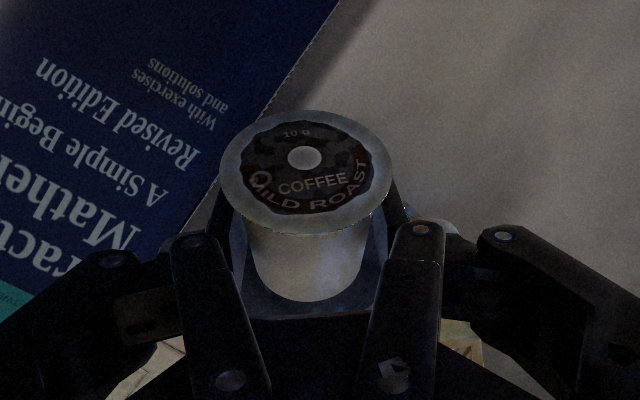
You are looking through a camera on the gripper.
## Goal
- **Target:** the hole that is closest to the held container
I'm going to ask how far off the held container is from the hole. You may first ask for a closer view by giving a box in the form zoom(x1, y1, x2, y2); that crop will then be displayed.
zoom(160, 140, 420, 400)
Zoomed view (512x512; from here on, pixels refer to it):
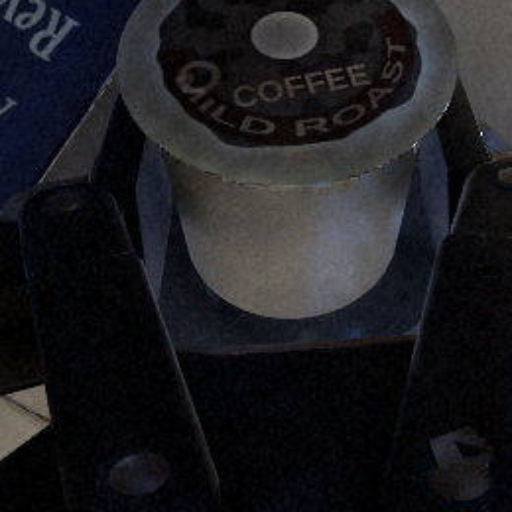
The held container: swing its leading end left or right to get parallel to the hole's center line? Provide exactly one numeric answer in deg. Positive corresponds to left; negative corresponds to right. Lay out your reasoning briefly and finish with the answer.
Leading end at (291, 230)
30 mm back along its center line: (289, 119)
If it were straight, that would be at (278, 124)
The difference has a component of 11.7 px right
At about 6.34 px/mm, that's 11.7 / 6.34 = 1.8 mm
Its tail end leans asin(1.8 / 30) = 3° that way, so its leading end points left
Answer: -3
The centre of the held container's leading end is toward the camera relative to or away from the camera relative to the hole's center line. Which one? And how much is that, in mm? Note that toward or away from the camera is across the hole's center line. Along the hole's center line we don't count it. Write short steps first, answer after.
Leading end at (291, 230), hole at (326, 238)
Gap along the axis ≈ 3.9 mm
Pushed straight in, it lands at (293, 242)
Its miss has a component of 0.4 px toward the camera
Scale that way ≈ 4.66 px/mm
Offset = 0.4 / 4.66 = 0.1 mm
Answer: toward, 0.1 mm
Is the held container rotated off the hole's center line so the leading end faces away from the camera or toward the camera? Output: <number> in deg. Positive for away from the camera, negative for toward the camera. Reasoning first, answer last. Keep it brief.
If it were straight, the held container would be seen about 34° from end-on
It's seen about 36° from end-on
Its tail end leans 36 - 34 = 2° away from the camera, so its leading end points toward the camera
Answer: -2
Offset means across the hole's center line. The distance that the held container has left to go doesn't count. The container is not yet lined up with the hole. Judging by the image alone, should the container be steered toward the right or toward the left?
Toward the right
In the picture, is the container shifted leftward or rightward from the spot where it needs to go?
It's shifted leftward.
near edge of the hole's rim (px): (340, 356)
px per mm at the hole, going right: 5.5
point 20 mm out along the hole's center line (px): (320, 172)
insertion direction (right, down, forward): [0.06, 0.63, 0.77]
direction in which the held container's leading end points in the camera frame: [0.00, 0.66, 0.75]
